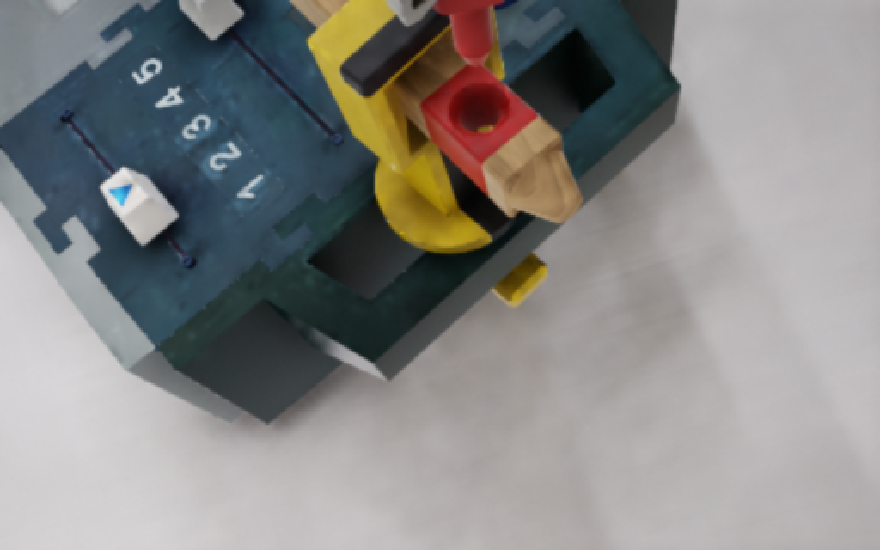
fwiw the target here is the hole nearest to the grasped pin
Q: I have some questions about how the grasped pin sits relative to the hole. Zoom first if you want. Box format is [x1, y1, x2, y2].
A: [400, 0, 610, 210]
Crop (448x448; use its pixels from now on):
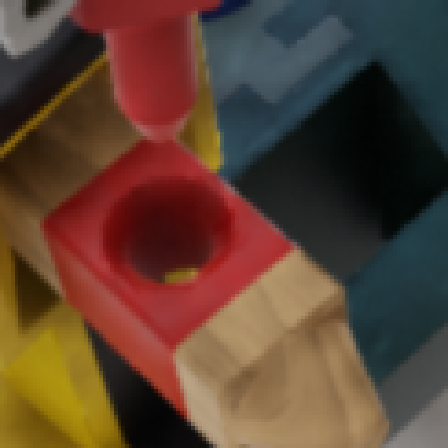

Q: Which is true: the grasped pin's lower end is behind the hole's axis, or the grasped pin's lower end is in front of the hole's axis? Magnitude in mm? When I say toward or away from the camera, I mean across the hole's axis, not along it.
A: in front, 2.7 mm

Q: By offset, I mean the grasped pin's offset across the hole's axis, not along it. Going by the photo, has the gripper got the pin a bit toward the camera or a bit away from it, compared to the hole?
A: A bit toward the camera, 2.7 mm.

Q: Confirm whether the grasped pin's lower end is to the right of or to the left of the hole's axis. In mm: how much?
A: right, 1.6 mm

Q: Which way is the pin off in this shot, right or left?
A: It's off to the right.
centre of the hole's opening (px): x=167, y=233
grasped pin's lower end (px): x=162, y=129
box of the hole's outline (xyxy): [108, 182, 226, 284]
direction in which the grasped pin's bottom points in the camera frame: [0.12, 0.41, 0.90]
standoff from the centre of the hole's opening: 19.9 mm
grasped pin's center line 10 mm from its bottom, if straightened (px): x=146, y=55
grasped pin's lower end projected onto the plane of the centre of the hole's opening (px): x=188, y=252
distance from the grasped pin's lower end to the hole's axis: 3.1 mm
